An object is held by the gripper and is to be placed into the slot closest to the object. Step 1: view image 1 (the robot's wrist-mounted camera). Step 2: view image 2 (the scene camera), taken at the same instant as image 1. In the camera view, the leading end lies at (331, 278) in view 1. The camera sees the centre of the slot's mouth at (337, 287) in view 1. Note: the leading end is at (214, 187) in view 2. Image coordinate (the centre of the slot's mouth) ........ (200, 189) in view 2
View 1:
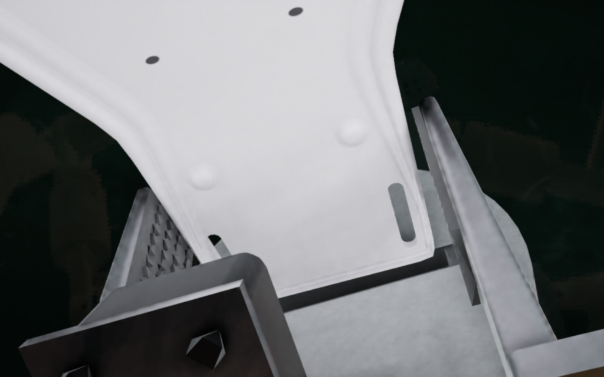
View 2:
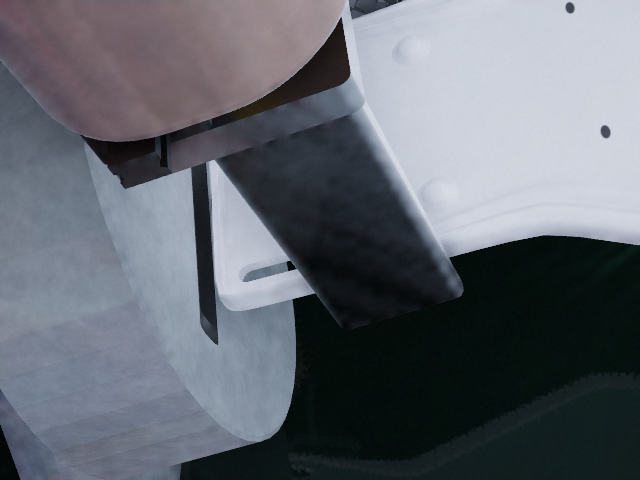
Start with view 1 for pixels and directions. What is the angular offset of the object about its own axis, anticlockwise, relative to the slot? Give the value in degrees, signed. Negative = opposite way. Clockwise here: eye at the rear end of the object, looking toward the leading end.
-1.5

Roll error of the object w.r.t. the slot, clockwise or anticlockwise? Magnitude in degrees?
1.5° clockwise

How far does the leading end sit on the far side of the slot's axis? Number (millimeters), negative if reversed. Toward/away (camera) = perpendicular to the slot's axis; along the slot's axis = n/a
2

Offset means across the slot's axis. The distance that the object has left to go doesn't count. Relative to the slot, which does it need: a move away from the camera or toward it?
toward

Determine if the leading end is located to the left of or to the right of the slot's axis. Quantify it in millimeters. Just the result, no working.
0 mm

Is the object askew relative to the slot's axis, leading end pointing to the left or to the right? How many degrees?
0.4° left

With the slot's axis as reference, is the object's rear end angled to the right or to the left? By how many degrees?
0.4° right
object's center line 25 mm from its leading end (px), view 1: (305, 221)
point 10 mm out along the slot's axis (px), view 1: (327, 266)
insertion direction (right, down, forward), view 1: [0.33, 0.74, 0.59]
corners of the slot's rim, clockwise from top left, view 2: (185, 62), (199, 83), (216, 330), (200, 312)
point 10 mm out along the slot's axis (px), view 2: (241, 175)
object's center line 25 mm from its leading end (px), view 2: (317, 155)
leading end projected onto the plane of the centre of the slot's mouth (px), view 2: (204, 190)
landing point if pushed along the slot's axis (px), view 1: (333, 283)

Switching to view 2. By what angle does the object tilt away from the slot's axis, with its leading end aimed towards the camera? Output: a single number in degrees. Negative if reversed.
-0.3
